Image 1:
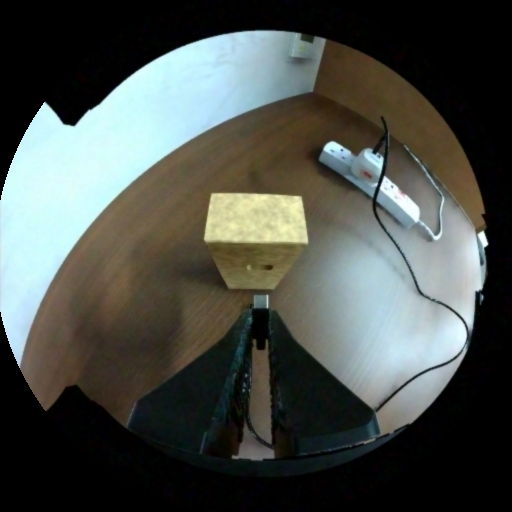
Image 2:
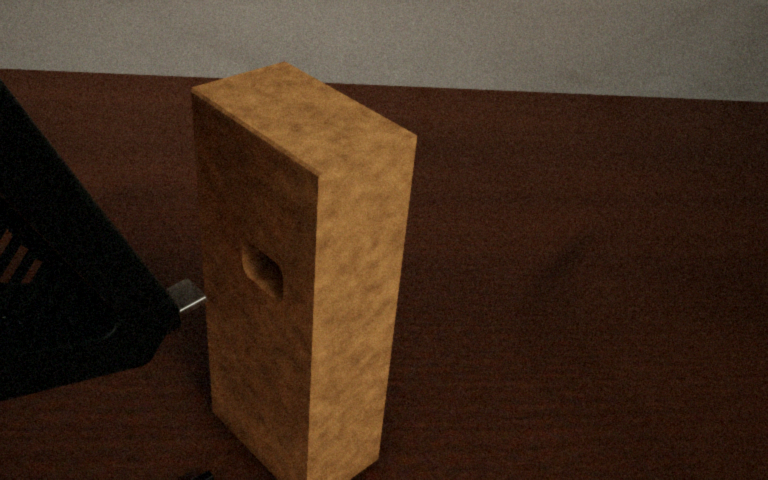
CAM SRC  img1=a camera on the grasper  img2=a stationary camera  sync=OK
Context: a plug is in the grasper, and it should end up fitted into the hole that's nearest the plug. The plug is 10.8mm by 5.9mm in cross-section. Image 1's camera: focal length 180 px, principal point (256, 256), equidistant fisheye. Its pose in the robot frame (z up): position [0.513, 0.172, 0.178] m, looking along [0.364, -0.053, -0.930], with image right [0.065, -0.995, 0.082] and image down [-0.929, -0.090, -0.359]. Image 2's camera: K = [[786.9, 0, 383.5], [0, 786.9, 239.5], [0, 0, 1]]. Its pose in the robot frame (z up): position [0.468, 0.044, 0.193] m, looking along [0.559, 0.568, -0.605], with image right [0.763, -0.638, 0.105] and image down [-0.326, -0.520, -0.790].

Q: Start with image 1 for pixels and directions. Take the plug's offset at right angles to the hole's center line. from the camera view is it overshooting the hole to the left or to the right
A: to the right

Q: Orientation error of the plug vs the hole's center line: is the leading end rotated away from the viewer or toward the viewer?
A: toward

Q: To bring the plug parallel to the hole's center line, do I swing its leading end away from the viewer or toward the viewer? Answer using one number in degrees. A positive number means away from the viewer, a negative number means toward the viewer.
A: +6

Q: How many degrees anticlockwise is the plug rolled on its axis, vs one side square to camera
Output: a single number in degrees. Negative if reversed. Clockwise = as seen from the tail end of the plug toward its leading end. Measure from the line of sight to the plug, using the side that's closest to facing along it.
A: -6

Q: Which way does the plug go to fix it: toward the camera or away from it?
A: Away from the camera, 3.5 mm.
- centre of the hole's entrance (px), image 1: (260, 267)
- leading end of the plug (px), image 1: (261, 295)
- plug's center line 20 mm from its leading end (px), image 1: (261, 329)
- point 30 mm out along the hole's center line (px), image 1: (260, 317)
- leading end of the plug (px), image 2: (197, 289)
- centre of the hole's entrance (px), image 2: (262, 270)
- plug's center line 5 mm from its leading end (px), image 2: (177, 300)
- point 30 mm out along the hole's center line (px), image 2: (146, 324)
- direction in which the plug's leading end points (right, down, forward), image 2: [0.73, -0.43, 0.53]
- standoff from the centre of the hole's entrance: 17.6 mm
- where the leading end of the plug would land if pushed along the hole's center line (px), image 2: (263, 259)
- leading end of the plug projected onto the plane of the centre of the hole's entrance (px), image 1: (261, 265)

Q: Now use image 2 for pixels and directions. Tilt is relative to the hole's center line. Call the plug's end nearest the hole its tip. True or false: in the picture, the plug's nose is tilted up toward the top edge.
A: True

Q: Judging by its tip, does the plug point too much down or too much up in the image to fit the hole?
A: up
